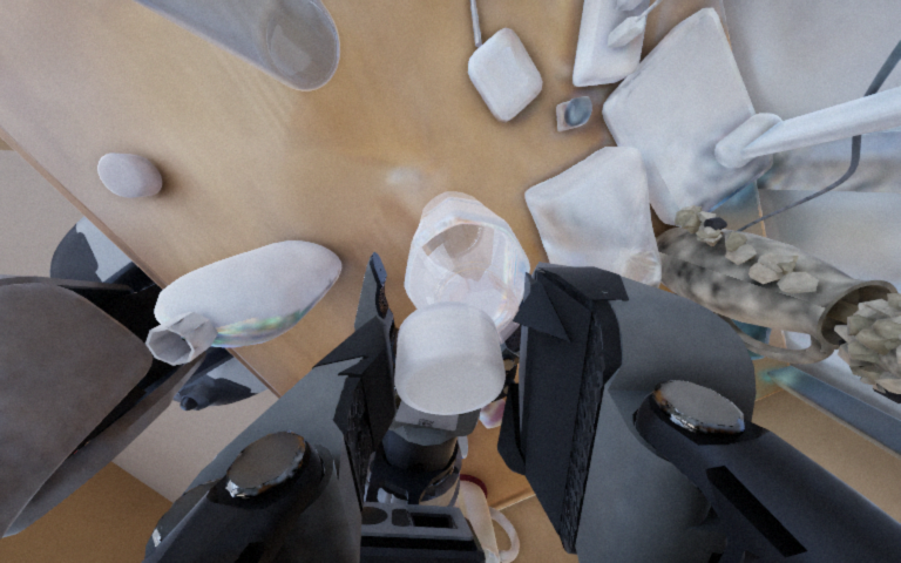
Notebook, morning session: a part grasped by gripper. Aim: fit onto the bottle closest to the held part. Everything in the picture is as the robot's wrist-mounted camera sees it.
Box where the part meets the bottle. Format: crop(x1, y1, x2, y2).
crop(310, 230, 560, 480)
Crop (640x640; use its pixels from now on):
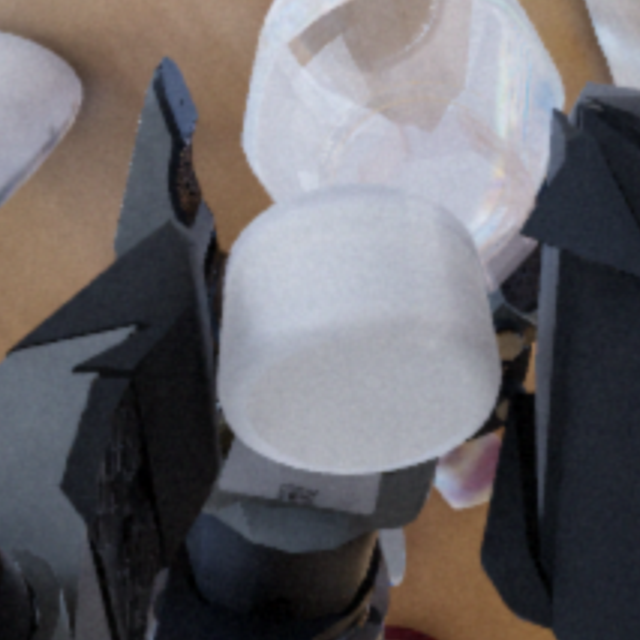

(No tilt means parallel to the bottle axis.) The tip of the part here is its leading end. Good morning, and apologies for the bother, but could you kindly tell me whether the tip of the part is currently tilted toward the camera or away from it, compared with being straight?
Toward

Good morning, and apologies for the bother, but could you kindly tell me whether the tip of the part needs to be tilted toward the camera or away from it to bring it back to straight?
Away

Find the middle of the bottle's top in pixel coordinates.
[451, 225]

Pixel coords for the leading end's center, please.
[353, 275]

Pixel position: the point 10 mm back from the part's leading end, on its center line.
[357, 346]

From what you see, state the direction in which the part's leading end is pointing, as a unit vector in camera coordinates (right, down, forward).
[-0.05, -0.61, 0.79]

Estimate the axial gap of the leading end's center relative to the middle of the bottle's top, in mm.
10.7

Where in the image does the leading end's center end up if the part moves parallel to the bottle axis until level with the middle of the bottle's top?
[350, 232]

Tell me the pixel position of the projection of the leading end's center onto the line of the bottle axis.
[465, 267]

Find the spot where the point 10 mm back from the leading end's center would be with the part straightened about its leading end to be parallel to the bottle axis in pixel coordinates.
[356, 325]
